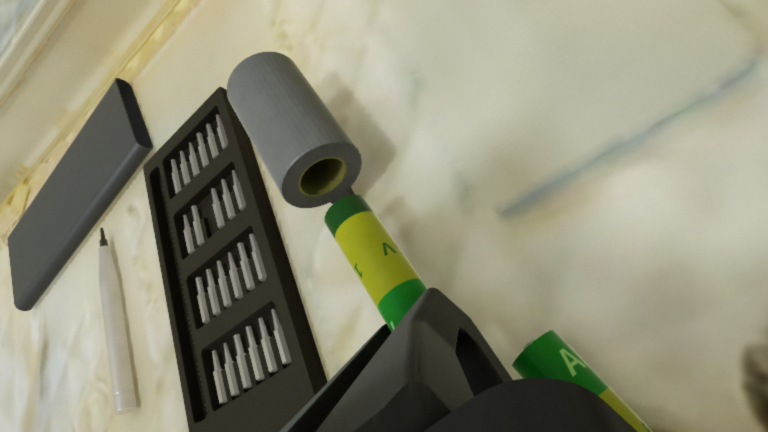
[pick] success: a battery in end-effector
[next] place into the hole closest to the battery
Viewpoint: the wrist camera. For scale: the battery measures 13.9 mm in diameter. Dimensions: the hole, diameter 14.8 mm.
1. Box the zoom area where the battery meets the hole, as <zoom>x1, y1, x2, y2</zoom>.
<zoom>220, 90, 470, 340</zoom>
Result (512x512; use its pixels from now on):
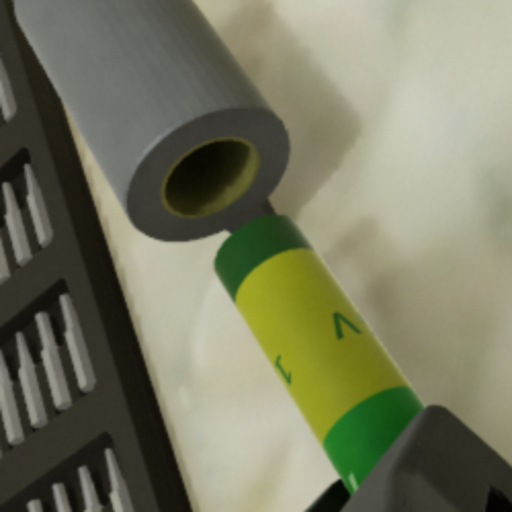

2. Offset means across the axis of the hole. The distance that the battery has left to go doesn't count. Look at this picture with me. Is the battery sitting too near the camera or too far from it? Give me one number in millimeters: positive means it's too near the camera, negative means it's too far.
-3.3 mm

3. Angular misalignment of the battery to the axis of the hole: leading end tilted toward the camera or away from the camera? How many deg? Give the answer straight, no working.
away, 1°

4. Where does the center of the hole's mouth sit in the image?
(211, 178)

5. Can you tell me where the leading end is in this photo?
(256, 247)

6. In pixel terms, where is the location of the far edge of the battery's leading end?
(270, 269)

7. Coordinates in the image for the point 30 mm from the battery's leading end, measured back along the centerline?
(360, 407)

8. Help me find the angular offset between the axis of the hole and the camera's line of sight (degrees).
52°

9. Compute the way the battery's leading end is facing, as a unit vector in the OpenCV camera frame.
[-0.50, -0.70, 0.52]

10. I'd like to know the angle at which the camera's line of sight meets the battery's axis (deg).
56°

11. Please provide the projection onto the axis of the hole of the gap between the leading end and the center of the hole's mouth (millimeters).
12.5 mm

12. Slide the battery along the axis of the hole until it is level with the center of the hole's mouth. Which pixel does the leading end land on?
(218, 189)

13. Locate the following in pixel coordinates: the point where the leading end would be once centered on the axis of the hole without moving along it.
(248, 237)

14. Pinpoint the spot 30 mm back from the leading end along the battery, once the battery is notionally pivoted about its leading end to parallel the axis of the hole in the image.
(360, 409)
